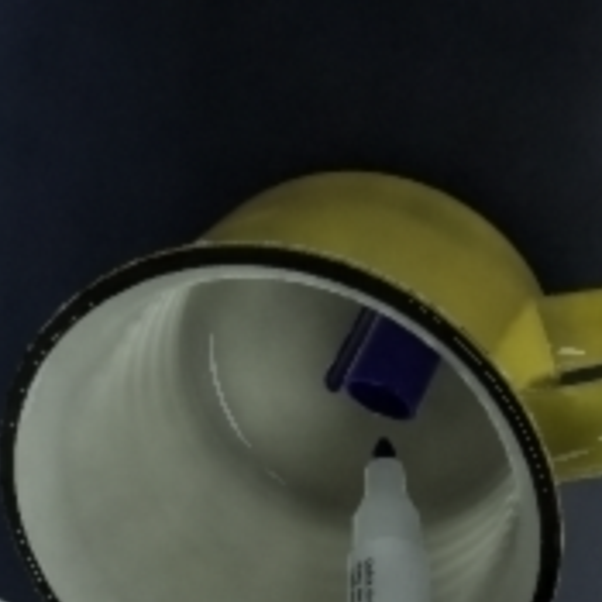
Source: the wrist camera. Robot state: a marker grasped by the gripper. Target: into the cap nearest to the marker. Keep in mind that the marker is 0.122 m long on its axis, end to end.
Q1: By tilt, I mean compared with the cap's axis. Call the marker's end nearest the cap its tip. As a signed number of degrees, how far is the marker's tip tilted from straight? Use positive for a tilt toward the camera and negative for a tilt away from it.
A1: -22.3°

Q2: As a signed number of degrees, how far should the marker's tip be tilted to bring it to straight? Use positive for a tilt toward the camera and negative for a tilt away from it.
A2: +22.3°

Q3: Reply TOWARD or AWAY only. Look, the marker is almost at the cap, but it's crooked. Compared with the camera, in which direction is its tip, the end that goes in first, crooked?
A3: AWAY

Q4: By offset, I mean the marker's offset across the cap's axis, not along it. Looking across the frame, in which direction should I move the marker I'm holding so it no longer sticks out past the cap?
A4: To the left.

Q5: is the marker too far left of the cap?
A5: no

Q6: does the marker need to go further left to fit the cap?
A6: yes

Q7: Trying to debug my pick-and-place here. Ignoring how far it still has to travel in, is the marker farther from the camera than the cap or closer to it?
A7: Farther

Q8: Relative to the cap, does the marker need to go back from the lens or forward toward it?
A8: Forward toward the lens, 3.5 mm.

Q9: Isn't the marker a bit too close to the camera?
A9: No

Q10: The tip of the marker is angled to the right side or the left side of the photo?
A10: It is angled to the left side.

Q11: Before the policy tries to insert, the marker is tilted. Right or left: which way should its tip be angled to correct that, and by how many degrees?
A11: Right, 21.2 degrees

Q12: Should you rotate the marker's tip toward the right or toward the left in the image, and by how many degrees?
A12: Toward the right, 21.2°
